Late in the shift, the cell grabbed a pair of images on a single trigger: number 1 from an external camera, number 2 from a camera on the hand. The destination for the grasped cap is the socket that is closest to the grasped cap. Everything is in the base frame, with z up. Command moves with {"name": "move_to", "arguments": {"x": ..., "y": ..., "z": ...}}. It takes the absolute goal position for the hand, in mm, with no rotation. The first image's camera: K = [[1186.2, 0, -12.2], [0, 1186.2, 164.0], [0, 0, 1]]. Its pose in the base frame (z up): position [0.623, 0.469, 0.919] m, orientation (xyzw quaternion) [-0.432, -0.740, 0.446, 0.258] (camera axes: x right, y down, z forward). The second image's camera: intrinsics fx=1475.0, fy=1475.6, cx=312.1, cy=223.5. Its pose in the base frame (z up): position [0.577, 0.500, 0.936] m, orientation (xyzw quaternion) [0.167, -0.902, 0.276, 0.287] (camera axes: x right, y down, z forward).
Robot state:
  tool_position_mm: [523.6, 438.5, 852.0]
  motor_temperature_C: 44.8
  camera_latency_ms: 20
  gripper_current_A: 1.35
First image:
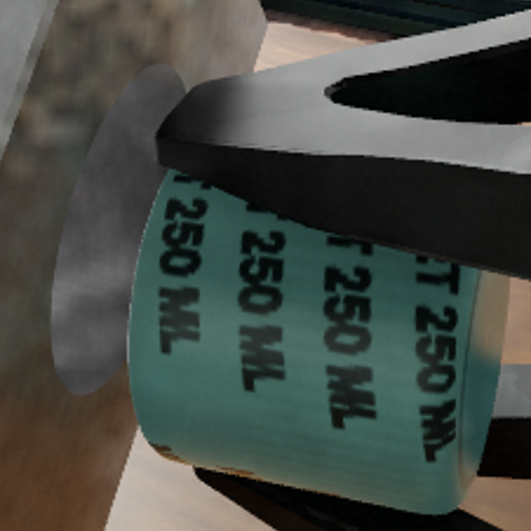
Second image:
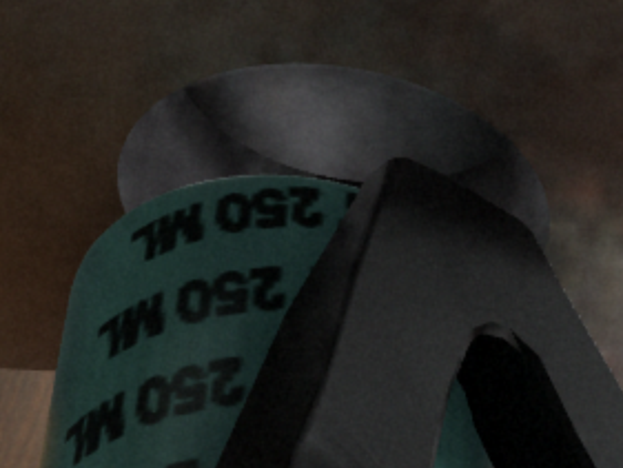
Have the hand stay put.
{"name": "move_to", "arguments": {"x": 523.6, "y": 438.5, "z": 852.0}}
